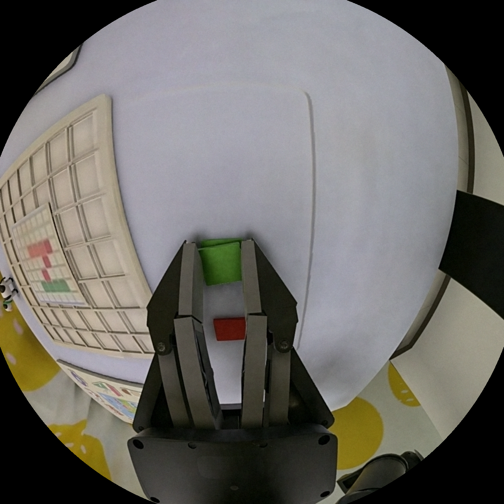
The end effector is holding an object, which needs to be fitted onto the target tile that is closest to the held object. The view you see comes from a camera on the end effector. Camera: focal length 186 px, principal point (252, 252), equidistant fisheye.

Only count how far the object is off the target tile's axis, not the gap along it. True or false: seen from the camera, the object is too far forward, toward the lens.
False
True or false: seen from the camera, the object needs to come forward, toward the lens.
True
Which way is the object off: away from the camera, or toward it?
away
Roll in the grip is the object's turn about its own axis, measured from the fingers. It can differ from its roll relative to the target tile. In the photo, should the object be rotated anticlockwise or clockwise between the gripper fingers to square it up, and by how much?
It should be rotated 8° clockwise between the fingers.
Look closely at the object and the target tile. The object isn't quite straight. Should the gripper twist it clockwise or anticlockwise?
clockwise
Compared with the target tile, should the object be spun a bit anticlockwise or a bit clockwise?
clockwise
